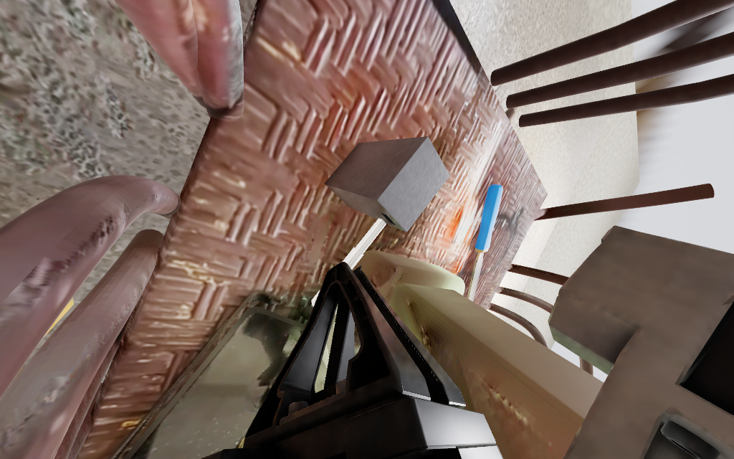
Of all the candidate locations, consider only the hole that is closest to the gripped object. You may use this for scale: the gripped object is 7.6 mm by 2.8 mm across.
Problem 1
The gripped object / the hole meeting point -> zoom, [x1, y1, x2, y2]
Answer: [320, 190, 420, 290]
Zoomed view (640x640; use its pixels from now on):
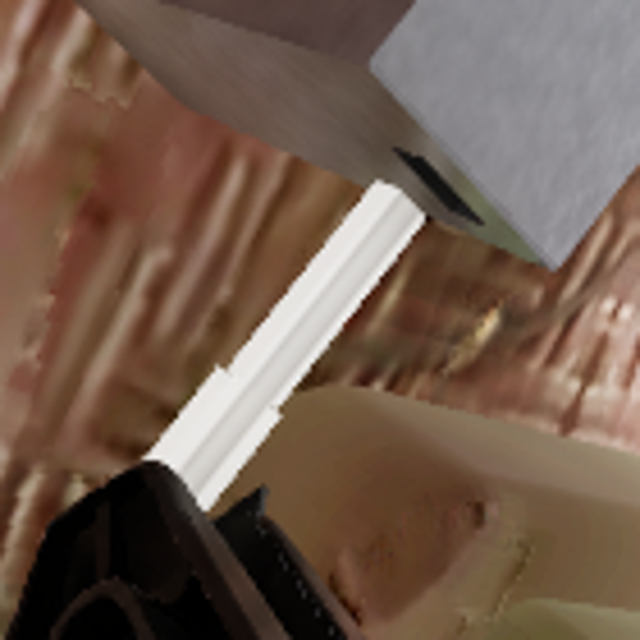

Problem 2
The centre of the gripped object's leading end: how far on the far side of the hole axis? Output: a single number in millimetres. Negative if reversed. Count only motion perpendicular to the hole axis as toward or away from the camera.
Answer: 5.7

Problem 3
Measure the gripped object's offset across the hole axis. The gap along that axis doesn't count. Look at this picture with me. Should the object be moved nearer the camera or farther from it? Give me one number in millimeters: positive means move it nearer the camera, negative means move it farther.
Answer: +5.7 mm

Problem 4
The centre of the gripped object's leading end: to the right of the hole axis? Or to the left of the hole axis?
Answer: left

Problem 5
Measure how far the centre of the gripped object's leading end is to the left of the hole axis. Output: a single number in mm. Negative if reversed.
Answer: 2.0

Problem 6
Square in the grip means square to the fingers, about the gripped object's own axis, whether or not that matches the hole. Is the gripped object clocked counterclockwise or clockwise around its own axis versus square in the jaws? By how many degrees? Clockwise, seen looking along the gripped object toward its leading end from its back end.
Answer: Unclear from this view: probably between 14.0° clockwise and 14.0° counterclockwise. I'd look again from closer, or from another side.

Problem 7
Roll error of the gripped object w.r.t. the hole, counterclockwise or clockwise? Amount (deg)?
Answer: Unclear from this view: probably between 17.0° clockwise and 11.0° counterclockwise. I'd look again from closer, or from another side.

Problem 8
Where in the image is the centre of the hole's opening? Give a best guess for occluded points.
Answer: [438, 186]

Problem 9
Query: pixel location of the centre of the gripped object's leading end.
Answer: [403, 197]

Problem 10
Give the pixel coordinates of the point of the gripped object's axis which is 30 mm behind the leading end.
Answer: [210, 441]

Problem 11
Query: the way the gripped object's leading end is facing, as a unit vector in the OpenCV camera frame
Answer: [0.62, -0.78, 0.10]

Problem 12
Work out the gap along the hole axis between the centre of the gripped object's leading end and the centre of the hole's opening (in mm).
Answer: 1.8 mm

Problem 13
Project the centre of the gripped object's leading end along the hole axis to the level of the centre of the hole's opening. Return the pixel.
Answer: [414, 183]

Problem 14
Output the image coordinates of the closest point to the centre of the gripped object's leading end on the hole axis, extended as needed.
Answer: [426, 201]
